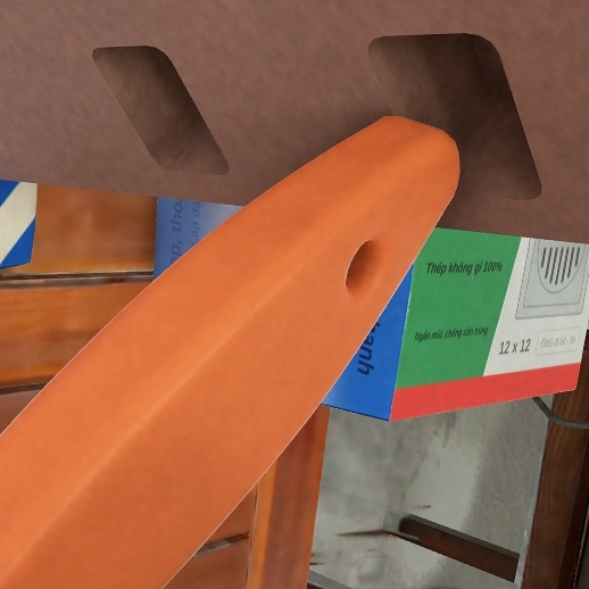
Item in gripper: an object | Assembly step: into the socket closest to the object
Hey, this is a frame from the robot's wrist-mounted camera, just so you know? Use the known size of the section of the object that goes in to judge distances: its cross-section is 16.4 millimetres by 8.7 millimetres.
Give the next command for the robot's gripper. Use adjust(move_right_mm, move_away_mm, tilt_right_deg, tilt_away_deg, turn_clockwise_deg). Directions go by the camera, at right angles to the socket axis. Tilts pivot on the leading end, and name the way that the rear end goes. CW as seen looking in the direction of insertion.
adjust(0.7, -2.5, 8, -6, -10)
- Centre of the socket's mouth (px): (455, 120)
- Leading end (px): (432, 141)
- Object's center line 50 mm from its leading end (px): (76, 523)
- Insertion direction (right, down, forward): [0.58, -0.75, 0.31]
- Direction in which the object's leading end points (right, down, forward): [0.69, -0.70, 0.18]
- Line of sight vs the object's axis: 58°
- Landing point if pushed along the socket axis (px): (438, 131)
